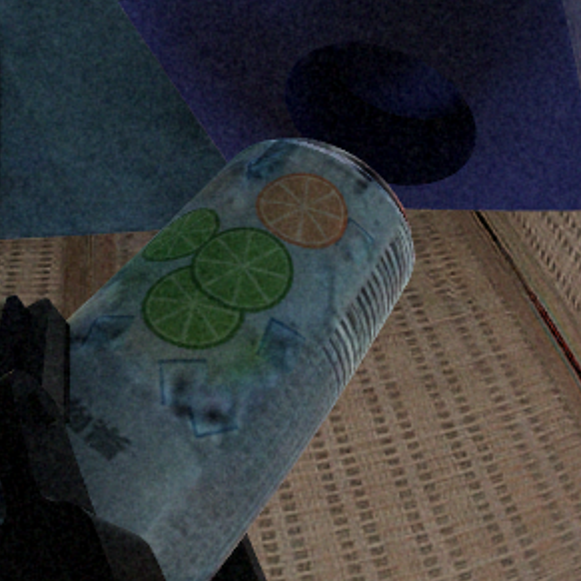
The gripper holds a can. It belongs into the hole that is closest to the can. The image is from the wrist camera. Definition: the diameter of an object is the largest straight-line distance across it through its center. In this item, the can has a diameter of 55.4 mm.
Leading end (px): (324,215)
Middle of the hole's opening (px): (377,121)
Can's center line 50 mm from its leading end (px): (215,353)
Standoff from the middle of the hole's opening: 34.0 mm
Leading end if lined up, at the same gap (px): (337,214)
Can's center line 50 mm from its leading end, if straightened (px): (244,383)
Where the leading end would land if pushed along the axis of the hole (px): (365,123)
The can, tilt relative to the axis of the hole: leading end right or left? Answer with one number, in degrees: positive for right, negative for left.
10
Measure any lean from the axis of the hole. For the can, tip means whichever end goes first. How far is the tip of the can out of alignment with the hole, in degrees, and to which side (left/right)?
10 degrees, right
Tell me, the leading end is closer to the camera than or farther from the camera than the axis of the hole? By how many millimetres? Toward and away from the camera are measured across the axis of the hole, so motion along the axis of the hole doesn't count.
Farther, 3.0 mm
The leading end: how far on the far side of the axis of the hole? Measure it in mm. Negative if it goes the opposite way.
3.0
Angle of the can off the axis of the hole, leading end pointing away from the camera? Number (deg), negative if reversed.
10
